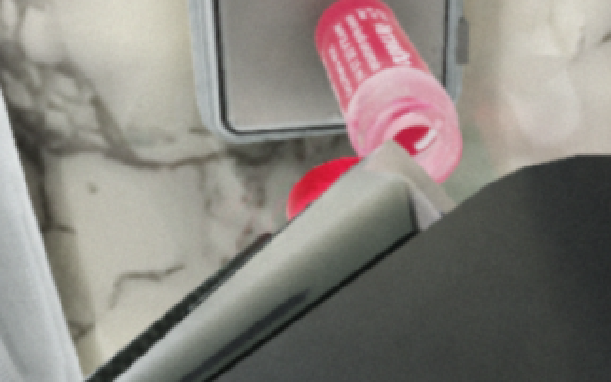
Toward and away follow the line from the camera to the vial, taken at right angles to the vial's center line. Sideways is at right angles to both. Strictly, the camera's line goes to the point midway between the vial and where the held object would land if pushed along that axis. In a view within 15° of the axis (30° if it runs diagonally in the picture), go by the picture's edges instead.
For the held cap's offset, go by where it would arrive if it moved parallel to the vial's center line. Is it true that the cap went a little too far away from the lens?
No

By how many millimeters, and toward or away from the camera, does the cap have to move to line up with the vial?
11.3 mm away from the camera.

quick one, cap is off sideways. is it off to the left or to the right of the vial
to the left

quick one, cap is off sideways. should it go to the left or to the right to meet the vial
to the right

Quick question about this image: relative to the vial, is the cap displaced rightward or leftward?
It's displaced leftward.

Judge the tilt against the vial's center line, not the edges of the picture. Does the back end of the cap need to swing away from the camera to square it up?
No
